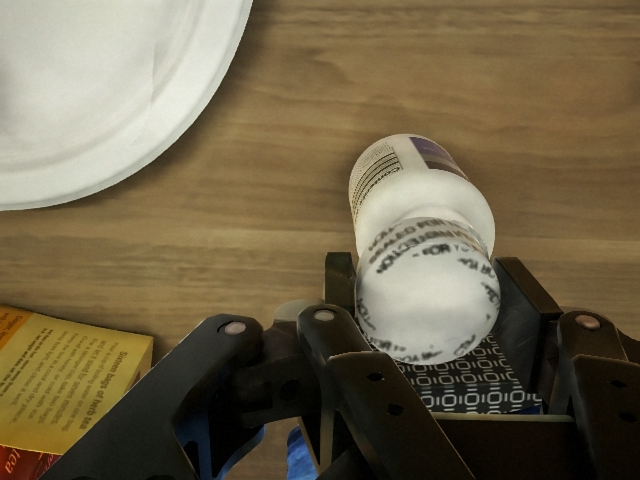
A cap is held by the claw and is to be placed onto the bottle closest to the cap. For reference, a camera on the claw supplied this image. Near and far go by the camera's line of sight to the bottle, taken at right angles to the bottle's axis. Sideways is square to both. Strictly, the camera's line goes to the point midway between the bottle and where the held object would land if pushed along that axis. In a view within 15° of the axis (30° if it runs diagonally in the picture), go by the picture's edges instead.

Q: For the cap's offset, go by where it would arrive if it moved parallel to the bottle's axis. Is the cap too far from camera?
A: No
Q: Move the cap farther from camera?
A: Yes
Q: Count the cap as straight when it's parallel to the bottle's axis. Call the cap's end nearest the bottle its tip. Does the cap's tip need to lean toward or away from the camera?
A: It needs to lean away from the camera.
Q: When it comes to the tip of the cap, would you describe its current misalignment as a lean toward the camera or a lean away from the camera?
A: Toward
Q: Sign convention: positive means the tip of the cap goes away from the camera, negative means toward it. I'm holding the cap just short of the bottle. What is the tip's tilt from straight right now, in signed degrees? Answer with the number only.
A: -3
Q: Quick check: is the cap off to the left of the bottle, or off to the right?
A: It's off to the left.
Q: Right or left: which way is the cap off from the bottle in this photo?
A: It's off to the left.
